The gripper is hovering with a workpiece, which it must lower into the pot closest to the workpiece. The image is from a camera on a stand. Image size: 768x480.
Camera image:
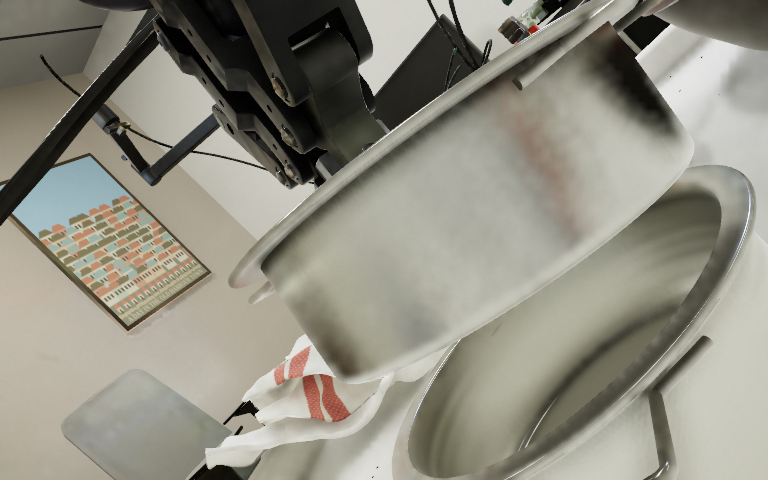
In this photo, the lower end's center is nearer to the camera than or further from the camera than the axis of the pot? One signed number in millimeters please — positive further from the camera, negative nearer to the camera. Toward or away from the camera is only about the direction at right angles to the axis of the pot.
-7.3
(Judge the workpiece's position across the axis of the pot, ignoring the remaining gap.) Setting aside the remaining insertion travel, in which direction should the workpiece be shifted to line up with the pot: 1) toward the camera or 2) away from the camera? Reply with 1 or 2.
2
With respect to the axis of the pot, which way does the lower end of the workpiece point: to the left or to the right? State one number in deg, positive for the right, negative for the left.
-10
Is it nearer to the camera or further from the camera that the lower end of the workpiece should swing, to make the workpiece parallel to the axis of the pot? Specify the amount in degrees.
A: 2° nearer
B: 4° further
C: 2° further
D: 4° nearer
B
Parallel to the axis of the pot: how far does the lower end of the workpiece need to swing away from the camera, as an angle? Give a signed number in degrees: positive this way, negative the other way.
+4
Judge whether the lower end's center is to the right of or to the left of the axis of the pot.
right
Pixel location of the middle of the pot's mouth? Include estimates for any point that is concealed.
(543, 318)
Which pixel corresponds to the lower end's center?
(506, 266)
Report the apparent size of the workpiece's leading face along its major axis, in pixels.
423 px
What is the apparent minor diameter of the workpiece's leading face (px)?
62 px
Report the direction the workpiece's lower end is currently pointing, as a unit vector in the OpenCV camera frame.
[0.57, 0.82, -0.02]
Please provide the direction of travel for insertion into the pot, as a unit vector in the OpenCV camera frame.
[0.71, 0.70, 0.04]
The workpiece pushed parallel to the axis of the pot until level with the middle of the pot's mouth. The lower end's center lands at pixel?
(558, 318)
